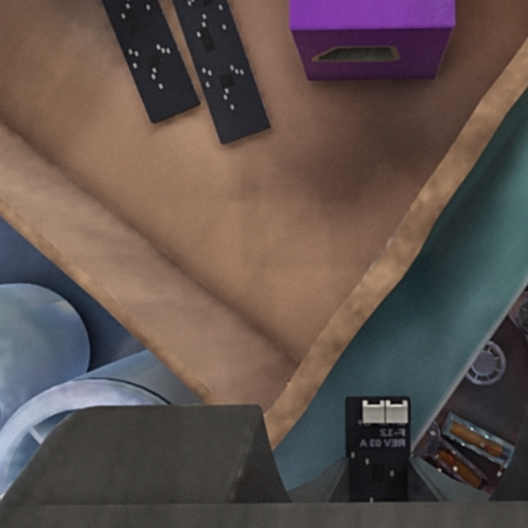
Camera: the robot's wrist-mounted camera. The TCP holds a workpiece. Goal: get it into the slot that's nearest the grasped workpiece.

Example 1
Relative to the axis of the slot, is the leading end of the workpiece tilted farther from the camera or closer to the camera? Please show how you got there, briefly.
If it were straight, the workpiece would be seen about 106° from end-on
It's seen about 116° from end-on
Its rear end leans 116 - 106 = 10° farther from the camera, so its leading end points closer to the camera
Answer: Closer
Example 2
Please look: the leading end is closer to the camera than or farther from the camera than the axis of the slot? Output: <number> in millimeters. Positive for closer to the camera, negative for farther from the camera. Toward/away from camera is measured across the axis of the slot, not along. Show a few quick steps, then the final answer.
Leading end at [377, 399], slot at [355, 54]
Gap along the axis ≈ 108.0 mm
Pushed straight in, it lands at [373, 40]
Its miss has a component of 14.1 px closer to the camera
Scale that way ≈ 1.35 px/mm
Offset = 14.1 / 1.35 = 10.4 mm
Answer: 10.4
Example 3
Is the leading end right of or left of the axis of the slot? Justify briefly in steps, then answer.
Leading end at [377, 399], slot at [355, 54]
Gap along the axis ≈ 108.0 mm
Pushed straight in, it lands at [373, 40]
Its miss has a component of 18.1 px right
Scale that way ≈ 3.17 px/mm
Offset = 18.1 / 3.17 = 5.7 mm
Answer: Right
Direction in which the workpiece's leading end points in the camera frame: [-0.01, -0.99, -0.12]
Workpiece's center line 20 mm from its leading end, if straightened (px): [378, 468]
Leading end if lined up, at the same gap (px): [358, 390]
